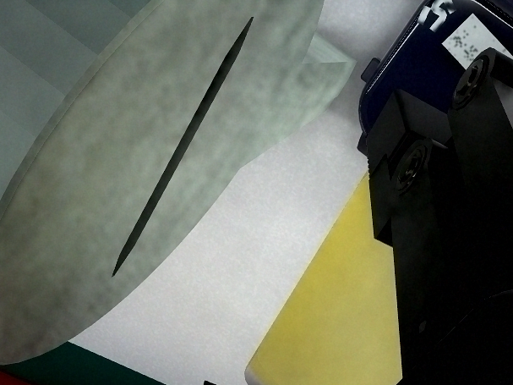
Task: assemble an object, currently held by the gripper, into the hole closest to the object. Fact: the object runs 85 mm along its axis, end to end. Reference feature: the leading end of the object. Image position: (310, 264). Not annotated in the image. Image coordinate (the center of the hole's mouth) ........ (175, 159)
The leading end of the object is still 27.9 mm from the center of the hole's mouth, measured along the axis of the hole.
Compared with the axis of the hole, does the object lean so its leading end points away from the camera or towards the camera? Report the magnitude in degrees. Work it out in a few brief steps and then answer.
If it were straight, the object would be seen about 86° from end-on
It's seen about 68° from end-on
Its tail end leans 86 - 68 = 18° towards the camera, so its leading end points away from the camera
Final answer: away, 18°

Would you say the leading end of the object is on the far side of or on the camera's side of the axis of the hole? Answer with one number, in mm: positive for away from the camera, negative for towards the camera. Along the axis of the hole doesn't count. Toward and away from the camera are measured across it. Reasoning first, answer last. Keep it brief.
Leading end at (310, 264), hole at (175, 159)
Gap along the axis ≈ 27.9 mm
Pushed straight in, it lands at (177, 162)
Its miss has a component of 2.8 px away from the camera
Scale that way ≈ 1.83 px/mm
Offset = 2.8 / 1.83 = 1.5 mm
Final answer: 1.5
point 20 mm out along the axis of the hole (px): (272, 233)
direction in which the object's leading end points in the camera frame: [-0.68, -0.63, 0.38]
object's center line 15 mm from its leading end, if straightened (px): (384, 320)
